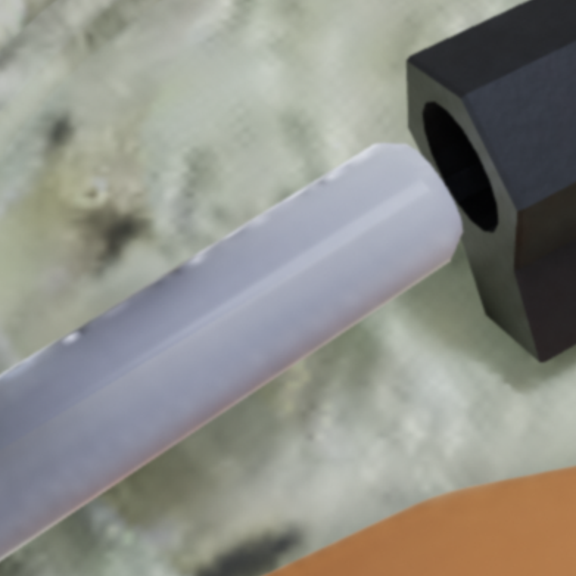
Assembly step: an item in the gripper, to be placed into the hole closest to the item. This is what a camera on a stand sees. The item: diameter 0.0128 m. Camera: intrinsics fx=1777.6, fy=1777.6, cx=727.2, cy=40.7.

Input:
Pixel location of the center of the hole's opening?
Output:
(459, 167)
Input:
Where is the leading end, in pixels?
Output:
(429, 191)
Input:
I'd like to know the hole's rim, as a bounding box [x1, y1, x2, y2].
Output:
[422, 101, 498, 232]
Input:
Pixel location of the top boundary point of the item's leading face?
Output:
(394, 135)
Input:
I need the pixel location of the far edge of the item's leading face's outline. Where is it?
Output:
(413, 199)
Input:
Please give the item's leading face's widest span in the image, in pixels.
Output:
129 px
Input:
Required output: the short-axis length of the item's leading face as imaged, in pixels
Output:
37 px
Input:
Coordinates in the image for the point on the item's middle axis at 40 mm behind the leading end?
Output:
(36, 443)
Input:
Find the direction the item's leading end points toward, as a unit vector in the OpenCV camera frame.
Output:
[0.75, -0.49, 0.45]
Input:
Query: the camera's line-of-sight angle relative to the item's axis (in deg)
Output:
74 deg
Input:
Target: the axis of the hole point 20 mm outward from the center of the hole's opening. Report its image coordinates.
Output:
(275, 261)
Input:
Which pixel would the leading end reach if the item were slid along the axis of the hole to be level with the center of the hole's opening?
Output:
(482, 164)
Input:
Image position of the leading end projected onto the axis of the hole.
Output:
(408, 193)
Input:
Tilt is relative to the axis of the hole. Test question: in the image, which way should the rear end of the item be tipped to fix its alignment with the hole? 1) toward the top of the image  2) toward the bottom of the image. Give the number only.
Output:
1
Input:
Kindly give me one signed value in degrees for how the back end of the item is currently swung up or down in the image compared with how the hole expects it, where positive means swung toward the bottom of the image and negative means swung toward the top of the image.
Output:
+6°
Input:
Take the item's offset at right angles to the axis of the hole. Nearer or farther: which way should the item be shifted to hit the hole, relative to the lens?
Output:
Farther
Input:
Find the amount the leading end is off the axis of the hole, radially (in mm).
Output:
7.2 mm
